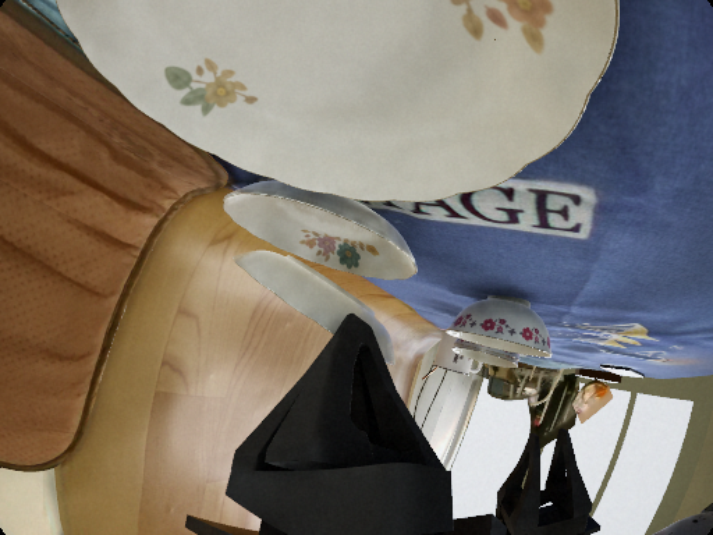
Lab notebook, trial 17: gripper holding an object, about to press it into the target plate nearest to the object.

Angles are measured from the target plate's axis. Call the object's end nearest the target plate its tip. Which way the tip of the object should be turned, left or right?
It should be turned to the left.

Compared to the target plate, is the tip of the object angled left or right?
Right.

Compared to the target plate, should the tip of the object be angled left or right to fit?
Left.

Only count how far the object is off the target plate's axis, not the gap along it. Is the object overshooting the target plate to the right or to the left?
right

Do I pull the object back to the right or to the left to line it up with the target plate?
left

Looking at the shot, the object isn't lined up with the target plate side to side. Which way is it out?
Right

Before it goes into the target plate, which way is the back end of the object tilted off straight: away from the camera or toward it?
The back end is tilted 4° away from the camera.

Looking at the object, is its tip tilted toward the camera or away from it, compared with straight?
toward

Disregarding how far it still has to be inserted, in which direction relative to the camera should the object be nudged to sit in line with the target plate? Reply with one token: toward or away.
toward
